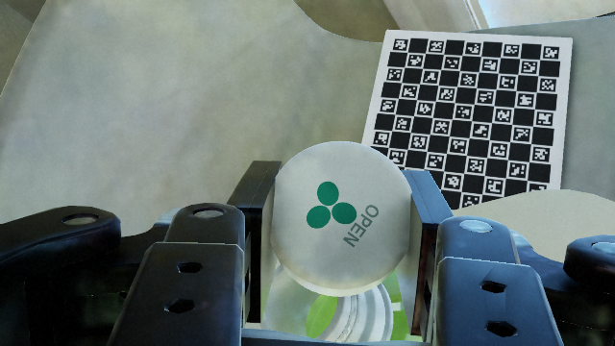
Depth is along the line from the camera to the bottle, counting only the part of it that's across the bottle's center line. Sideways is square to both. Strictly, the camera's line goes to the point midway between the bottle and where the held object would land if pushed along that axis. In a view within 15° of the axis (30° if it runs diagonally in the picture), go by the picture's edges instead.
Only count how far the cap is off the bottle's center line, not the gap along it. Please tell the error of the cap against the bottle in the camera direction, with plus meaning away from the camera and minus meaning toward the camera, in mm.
-9.1 mm
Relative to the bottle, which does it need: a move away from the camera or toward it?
away
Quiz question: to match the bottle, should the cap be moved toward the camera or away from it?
Away from it
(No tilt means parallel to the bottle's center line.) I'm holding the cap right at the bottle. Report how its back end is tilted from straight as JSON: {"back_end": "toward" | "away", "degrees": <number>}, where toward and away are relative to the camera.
{"back_end": "toward", "degrees": 29.3}
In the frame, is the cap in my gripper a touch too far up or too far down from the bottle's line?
up
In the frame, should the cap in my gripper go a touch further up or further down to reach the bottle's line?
down
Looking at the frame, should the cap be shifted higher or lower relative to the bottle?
Lower
